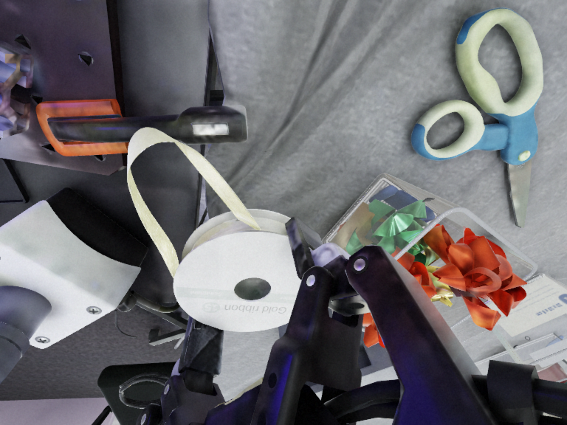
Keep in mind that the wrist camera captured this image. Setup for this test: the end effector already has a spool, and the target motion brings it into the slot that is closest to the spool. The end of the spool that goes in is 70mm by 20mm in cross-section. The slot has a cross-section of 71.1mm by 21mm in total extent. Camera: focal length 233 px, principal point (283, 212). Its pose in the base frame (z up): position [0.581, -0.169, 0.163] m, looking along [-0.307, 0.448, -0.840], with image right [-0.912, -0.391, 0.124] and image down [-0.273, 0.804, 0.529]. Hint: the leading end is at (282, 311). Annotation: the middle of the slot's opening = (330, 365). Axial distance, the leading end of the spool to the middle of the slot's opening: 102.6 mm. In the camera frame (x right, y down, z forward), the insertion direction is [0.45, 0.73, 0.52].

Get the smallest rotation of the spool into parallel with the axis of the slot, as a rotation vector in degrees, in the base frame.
[0, 0, 0]
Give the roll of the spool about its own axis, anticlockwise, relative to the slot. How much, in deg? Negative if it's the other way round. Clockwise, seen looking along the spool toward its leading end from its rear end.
0
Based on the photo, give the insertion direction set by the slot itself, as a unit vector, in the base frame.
[-0.76, 0.64, 0.00]
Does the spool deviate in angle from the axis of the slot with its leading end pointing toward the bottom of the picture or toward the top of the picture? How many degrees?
0°
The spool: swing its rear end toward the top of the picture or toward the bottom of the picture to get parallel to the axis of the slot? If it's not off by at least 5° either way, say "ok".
ok
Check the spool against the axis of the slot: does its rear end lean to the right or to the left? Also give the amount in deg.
0°
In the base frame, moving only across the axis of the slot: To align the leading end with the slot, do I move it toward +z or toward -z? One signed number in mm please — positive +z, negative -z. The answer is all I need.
-2.3
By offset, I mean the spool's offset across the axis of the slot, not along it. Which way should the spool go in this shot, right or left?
It should go left.
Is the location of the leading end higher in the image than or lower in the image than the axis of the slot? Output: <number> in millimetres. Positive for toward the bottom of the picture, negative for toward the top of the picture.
2.1
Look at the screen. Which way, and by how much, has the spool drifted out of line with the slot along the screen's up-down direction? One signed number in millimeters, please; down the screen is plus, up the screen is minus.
+2.1 mm
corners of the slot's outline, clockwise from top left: (294, 366), (361, 340), (371, 364), (298, 391)
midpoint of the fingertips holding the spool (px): (250, 260)
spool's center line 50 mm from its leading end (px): (244, 267)
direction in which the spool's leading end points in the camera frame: [0.44, 0.73, 0.53]
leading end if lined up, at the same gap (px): (280, 309)
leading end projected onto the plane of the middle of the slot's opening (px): (332, 367)
